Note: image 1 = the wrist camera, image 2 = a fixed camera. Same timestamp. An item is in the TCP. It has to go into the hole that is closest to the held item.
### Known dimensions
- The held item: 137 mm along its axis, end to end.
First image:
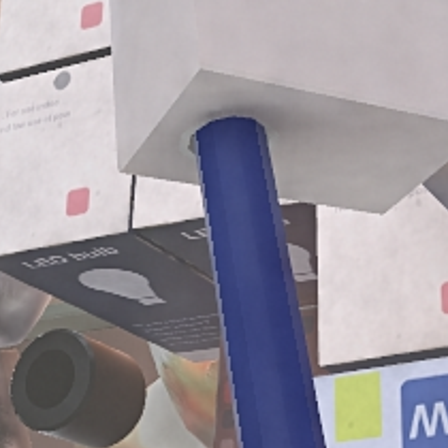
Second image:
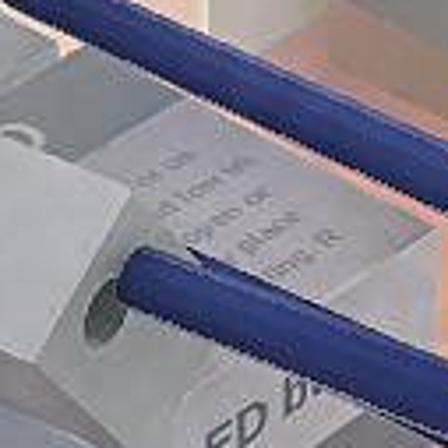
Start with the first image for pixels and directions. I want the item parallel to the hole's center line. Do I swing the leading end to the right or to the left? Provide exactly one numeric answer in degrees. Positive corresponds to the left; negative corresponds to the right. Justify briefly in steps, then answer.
Leading end at (229, 135)
30 mm back along its center line: (272, 392)
If it were straight, that would be at (250, 395)
The difference has a component of 22.1 px to the right
At about 9.86 px/mm, that's 22.1 / 9.86 = 2.2 mm
Its tail end leans asin(2.2 / 30) = 4° that way, so its leading end points to the left
So: -4
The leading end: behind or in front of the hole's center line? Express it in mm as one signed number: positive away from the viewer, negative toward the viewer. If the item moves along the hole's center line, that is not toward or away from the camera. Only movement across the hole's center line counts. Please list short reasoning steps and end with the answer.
The first image: leading end at (229, 135), hole at (229, 142)
The second image: leading end at (134, 276), hole at (107, 312)
Let g be the gap along the axis, d the offset away from the first image's camera, and s the offset to the right in the first image
s ≈ 0.1 mm
In the first image it looks -0.8 mm out along the axis: 0.87 g + 0.49 d = -0.8
In the second image it looks -5.3 mm across the axis (down is positive): 0.96 d - 0.28 s = -5.3
Solving: g = 2.2 mm, d = -5.5 mm
So: -5.5
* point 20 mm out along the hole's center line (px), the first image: (242, 304)
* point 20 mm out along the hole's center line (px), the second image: (242, 370)
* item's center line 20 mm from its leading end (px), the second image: (276, 332)
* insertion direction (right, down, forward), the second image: [-0.88, -0.31, 0.37]
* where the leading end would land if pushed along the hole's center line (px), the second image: (119, 269)
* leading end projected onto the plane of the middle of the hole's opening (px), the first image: (227, 118)
